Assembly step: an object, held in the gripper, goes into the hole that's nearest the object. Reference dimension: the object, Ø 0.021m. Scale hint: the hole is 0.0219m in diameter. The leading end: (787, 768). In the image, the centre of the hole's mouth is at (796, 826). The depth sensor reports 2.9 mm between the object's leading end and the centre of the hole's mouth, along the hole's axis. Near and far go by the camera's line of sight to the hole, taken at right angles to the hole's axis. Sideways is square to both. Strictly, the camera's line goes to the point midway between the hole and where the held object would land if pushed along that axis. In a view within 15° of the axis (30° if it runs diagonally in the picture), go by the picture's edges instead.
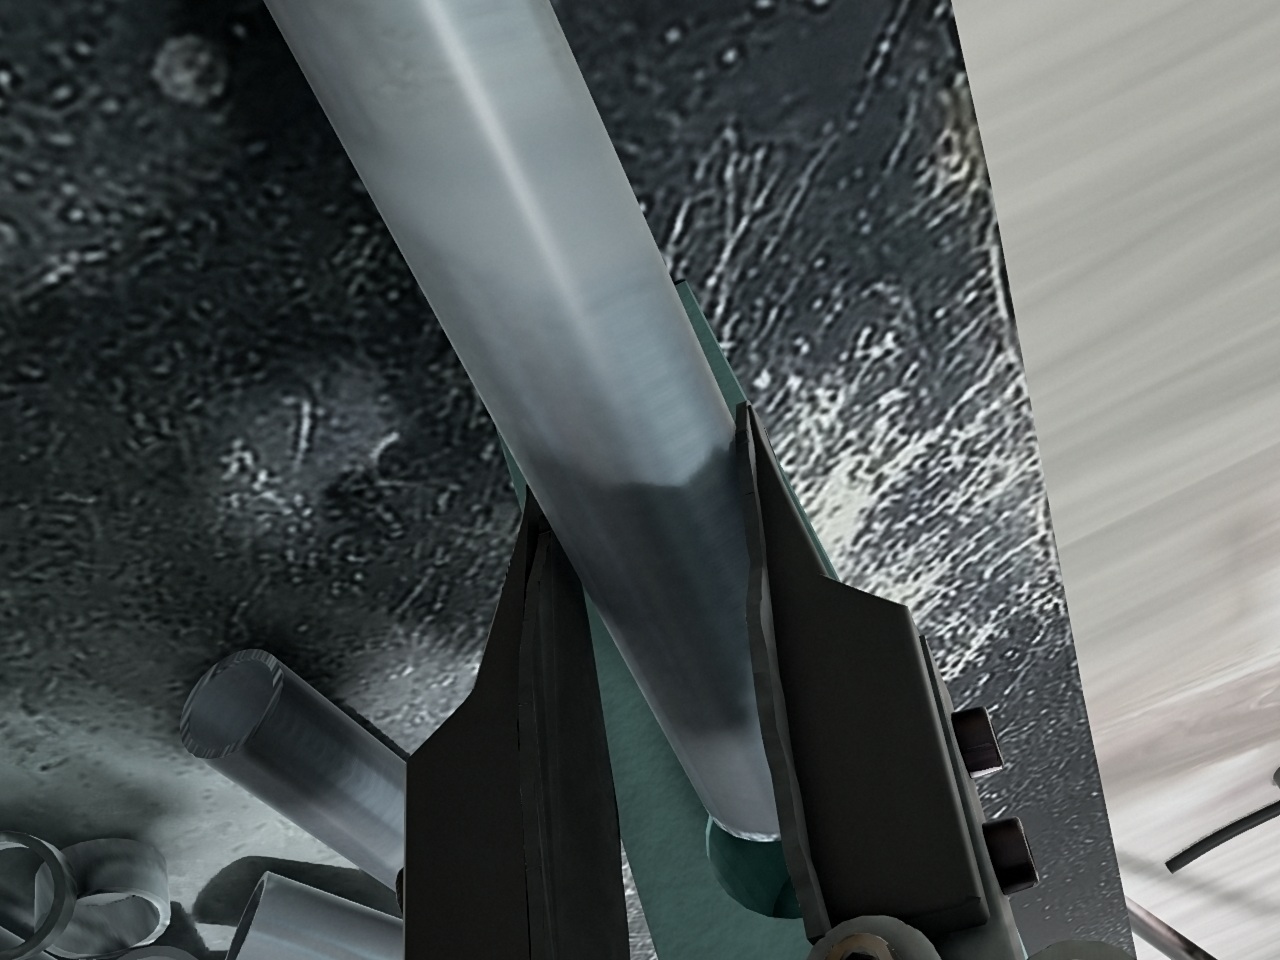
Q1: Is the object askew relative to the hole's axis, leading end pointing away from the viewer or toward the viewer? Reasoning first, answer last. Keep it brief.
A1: If it were straight, the object would be seen about 32° from end-on
It's seen about 47° from end-on
Its rear end leans 47 - 32 = 15° away from the viewer, so its leading end points toward the viewer
So: toward
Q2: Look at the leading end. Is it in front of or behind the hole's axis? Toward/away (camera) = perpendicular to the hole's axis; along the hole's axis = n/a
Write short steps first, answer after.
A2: Leading end at (787, 768), hole at (796, 826)
Gap along the axis ≈ 2.9 mm
Pushed straight in, it lands at (793, 780)
Its miss has a component of 41.5 px away from the viewer
Scale that way ≈ 7.61 px/mm
Offset = 41.5 / 7.61 = 5.5 mm
So: behind
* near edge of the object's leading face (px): (822, 826)
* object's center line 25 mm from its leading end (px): (710, 613)
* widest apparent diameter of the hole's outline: 191 px
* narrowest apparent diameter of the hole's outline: 171 px
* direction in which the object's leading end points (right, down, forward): [0.38, 0.77, 0.51]
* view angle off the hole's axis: 30 deg
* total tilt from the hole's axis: 15 deg
